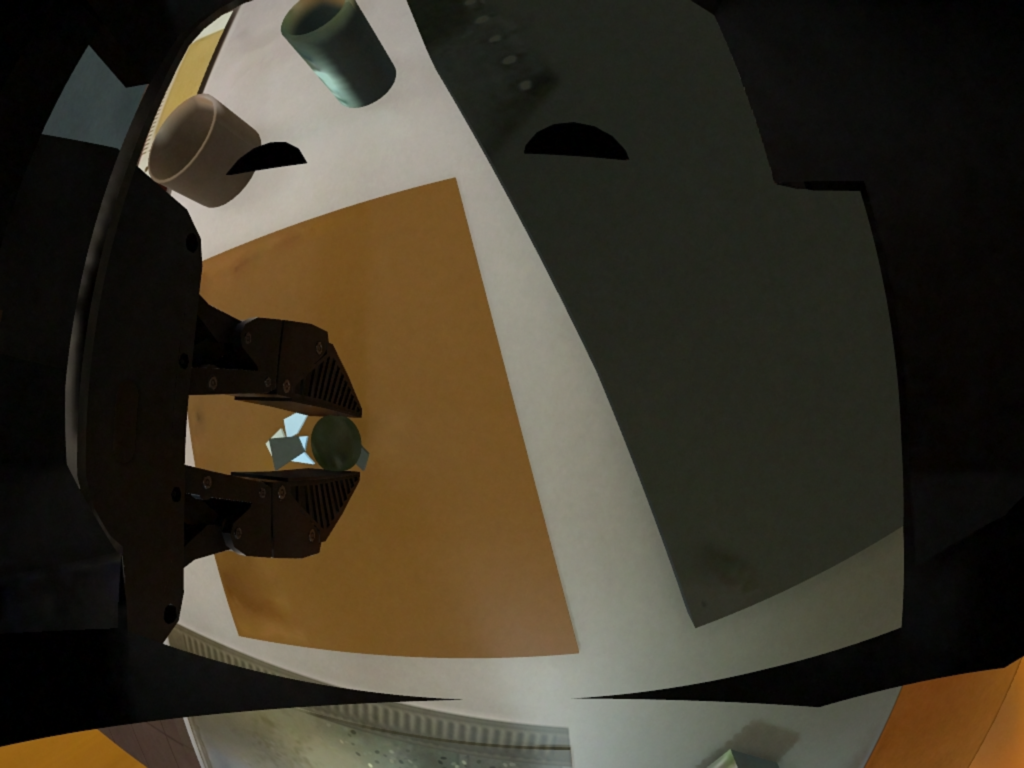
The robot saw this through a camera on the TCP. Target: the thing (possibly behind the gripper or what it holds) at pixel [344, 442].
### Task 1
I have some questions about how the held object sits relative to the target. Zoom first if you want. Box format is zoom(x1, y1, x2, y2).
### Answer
zoom(310, 390, 410, 490)
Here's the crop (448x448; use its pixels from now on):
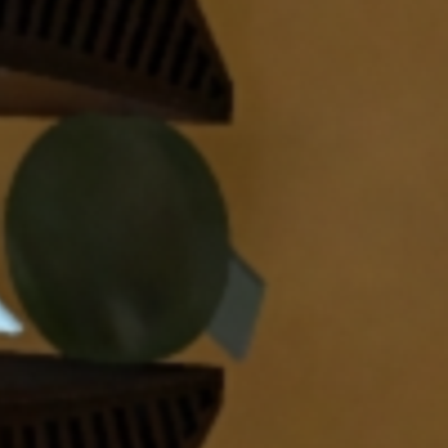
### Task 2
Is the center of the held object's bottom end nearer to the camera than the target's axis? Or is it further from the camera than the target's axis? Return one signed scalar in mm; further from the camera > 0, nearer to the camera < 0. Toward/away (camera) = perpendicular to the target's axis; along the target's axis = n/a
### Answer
-0.4
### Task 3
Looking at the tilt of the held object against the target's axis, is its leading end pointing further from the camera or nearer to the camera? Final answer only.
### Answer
Nearer
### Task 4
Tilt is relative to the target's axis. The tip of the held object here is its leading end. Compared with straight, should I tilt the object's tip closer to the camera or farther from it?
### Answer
Farther from the camera.
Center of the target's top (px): (153, 233)
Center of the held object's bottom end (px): (134, 237)
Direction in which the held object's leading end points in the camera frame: [0.30, 0.03, 0.95]
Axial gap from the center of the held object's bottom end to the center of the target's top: 4.9 mm
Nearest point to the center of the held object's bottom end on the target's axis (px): (131, 238)
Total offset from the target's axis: 0.4 mm
